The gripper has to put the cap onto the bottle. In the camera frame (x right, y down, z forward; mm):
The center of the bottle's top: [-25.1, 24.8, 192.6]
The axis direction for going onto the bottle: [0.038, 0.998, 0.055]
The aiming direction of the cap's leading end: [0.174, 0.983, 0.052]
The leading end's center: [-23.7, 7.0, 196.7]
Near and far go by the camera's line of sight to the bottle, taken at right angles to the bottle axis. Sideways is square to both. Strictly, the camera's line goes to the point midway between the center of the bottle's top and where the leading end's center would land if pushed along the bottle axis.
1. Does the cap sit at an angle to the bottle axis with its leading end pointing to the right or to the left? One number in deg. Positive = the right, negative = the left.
8

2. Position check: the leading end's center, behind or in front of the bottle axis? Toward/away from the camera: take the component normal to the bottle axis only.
Behind

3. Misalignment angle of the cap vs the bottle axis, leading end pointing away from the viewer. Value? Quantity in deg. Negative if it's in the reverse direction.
-1

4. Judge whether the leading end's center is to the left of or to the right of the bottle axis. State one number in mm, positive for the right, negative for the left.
3
